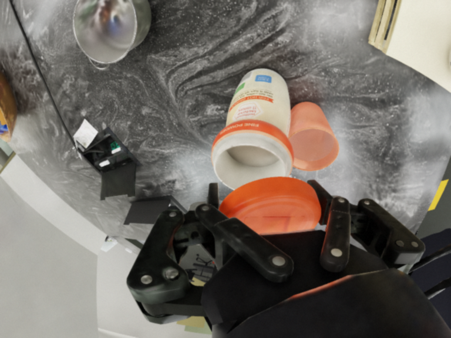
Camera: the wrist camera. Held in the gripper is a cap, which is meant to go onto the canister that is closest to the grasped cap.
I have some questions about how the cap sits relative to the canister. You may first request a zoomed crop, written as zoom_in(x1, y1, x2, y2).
zoom_in(190, 50, 420, 280)
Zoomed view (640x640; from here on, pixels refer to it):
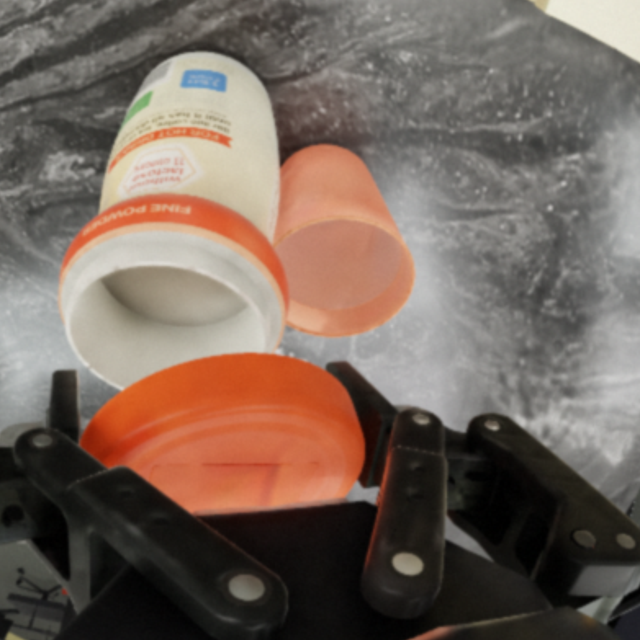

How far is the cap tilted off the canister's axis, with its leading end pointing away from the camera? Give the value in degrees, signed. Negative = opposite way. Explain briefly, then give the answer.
Leading end at (218, 452)
10 mm back along its center line: (225, 483)
If it were straight, that would be at (214, 485)
The difference has a component of 1.6 px toward the camera
At about 1.88 px/mm, that's 1.6 / 1.88 = 0.9 mm
Its tail end leans asin(0.9 / 10) = 5° that way, so its leading end points away from the camera
=> 5

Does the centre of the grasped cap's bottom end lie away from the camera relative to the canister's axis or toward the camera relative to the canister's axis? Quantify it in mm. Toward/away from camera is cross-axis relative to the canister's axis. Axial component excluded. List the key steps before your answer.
Leading end at (218, 452), canister at (165, 341)
Gap along the axis ≈ 37.9 mm
Pushed straight on, it lands at (229, 346)
Its miss has a component of 4.0 px toward the camera
Scale that way ≈ 2.19 px/mm
Offset = 4.0 / 2.19 = 1.8 mm
=> Toward, 1.8 mm

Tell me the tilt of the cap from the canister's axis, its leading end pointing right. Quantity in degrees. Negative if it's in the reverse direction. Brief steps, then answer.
Leading end at (218, 452)
10 mm back along its center line: (225, 483)
If it were straight, that would be at (214, 485)
The difference has a component of 9.6 px right
At about 3.91 px/mm, that's 9.6 / 3.91 = 2.5 mm
Its tail end leans asin(2.5 / 10) = 14° that way, so its leading end points left
=> -14

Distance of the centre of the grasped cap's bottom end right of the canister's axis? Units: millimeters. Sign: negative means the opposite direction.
19.7
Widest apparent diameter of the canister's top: 206 px
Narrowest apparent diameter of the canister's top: 137 px
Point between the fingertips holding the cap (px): (200, 383)
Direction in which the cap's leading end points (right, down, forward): [-0.03, -0.67, 0.74]
